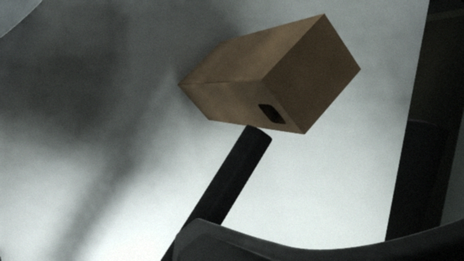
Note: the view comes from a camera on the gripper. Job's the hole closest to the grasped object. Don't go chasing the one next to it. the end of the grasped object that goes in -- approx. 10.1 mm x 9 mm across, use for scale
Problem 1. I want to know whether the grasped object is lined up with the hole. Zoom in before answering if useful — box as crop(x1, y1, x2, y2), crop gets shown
crop(160, 70, 320, 230)
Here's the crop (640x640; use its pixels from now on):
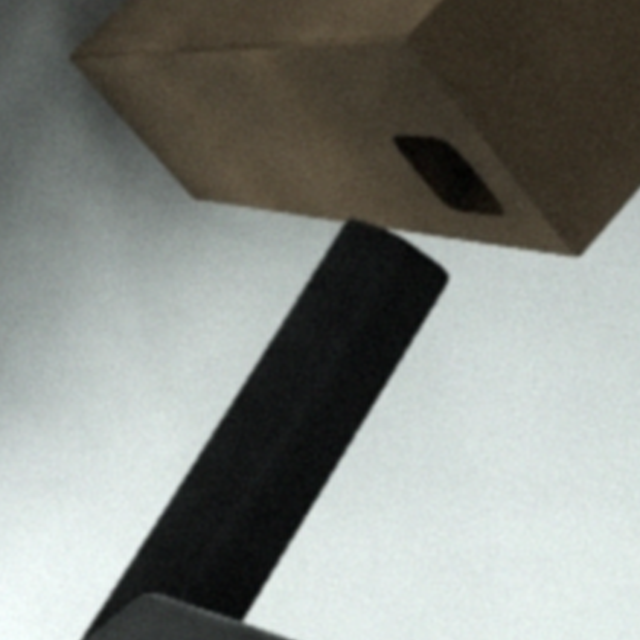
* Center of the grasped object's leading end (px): (401, 244)
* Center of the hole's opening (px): (447, 175)
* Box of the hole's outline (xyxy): [386, 134, 512, 218]
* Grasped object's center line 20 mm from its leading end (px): (291, 421)
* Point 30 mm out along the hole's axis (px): (234, 409)
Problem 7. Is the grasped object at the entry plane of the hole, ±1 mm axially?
No
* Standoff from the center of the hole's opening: 6 mm
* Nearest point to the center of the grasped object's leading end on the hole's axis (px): (403, 223)
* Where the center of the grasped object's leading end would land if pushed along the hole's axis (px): (444, 197)
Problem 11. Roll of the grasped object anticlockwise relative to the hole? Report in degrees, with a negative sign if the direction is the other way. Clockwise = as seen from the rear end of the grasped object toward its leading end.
-5
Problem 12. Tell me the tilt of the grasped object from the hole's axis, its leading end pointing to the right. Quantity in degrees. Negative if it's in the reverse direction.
-10
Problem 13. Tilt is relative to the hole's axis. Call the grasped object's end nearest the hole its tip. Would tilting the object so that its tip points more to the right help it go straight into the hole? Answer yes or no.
yes
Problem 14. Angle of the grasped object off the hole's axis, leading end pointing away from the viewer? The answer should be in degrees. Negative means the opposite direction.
-10
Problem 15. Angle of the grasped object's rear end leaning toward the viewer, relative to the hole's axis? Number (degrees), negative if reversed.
-10
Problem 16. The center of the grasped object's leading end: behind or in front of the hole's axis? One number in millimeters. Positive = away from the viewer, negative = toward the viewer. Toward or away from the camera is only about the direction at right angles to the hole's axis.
+5
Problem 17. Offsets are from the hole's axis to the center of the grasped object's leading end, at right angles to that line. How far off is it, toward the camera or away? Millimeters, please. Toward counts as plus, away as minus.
-5 mm
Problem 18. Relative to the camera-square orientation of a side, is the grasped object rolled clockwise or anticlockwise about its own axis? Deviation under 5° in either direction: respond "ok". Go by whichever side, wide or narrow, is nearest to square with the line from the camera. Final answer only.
Clockwise
